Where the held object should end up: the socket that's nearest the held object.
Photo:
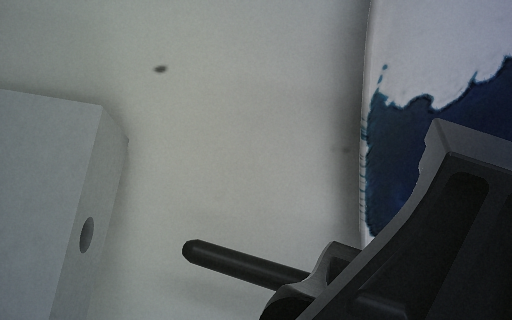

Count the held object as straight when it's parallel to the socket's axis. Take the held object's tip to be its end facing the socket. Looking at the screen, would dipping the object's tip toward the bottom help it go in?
Yes

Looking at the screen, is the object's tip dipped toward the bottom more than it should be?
No

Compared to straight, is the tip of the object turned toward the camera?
Yes

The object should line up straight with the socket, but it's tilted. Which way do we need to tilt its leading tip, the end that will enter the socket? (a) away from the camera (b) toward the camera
a

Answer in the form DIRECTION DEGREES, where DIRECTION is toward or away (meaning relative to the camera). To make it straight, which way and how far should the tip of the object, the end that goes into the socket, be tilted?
away 5

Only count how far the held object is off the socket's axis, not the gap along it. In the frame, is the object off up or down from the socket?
up

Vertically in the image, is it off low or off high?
High

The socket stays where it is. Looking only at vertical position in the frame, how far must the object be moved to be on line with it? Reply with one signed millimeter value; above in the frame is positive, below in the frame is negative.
-1.6 mm
